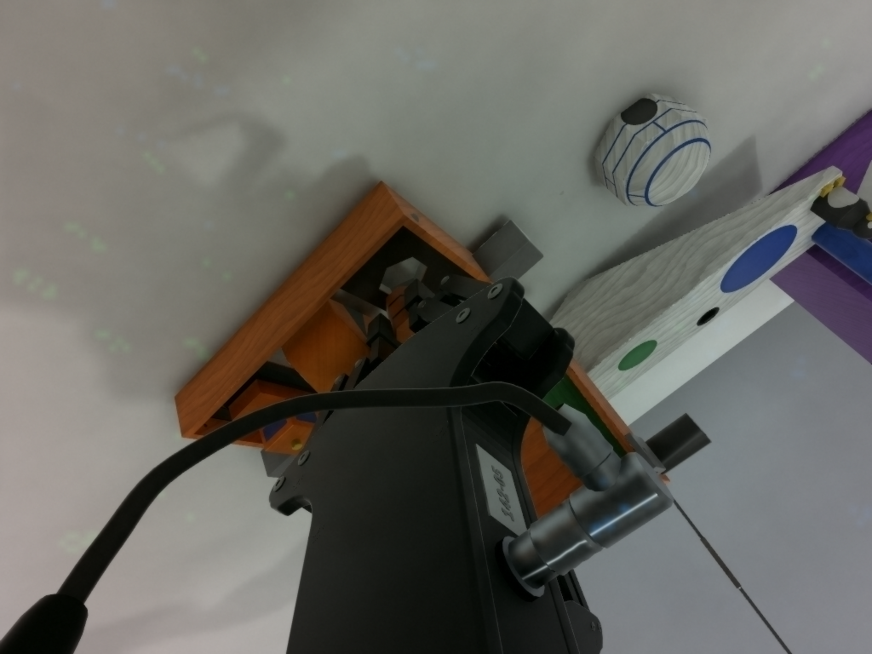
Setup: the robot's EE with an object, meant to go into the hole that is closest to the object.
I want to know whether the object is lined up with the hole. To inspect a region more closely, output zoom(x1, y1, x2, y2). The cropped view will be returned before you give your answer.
zoom(350, 220, 490, 360)
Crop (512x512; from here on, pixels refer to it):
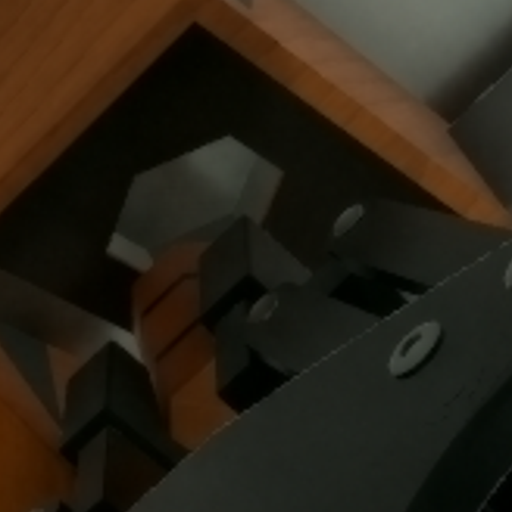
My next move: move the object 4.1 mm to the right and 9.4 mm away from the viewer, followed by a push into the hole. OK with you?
Not yet. That move goes the wrong way. Swing the object's back end 6° to the right and 17° away from the viewer, pivoting on its leading end. Move the object 4.1 mm to the right and 9.4 mm toward the viewer. Then guide it straight in.
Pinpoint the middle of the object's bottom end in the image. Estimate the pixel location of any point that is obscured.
(201, 298)
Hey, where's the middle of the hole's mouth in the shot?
(196, 213)
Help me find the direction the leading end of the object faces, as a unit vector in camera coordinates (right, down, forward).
[-0.24, -0.59, 0.77]
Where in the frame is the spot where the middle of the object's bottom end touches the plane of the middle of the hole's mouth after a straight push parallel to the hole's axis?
(192, 282)
